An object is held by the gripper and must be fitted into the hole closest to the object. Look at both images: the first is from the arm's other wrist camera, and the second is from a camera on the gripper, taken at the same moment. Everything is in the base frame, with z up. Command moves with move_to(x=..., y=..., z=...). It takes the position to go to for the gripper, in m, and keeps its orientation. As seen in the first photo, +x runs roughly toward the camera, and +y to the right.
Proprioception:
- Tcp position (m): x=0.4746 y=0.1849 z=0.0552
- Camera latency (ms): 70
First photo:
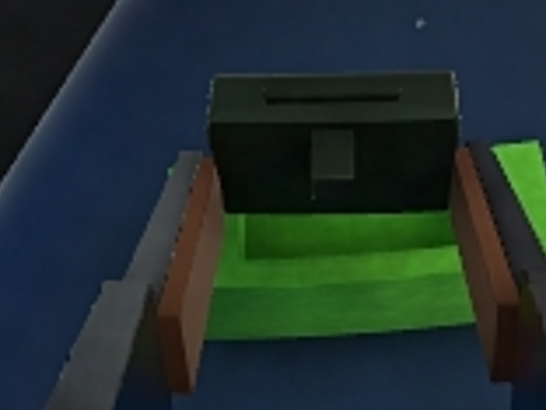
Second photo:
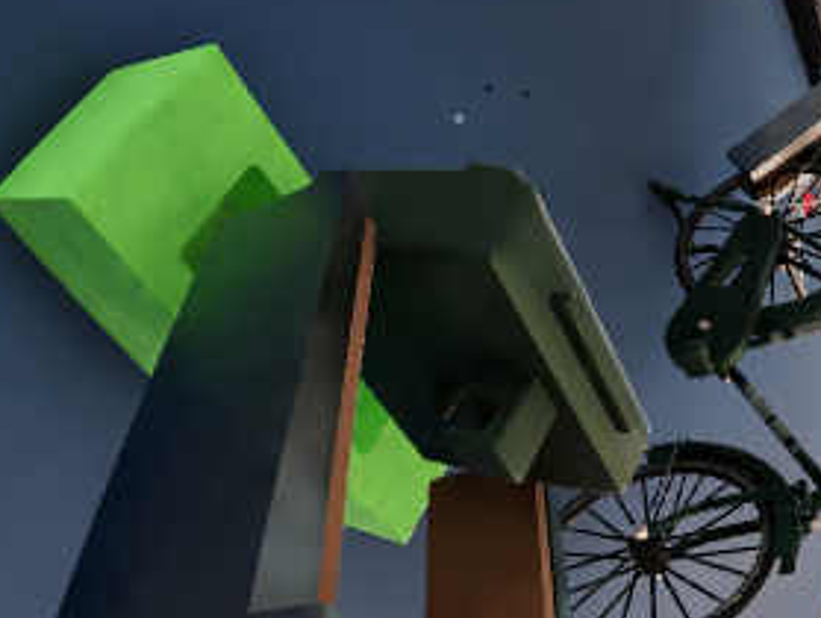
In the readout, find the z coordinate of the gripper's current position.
0.0552

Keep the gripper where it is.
move_to(x=0.4746, y=0.1849, z=0.0552)
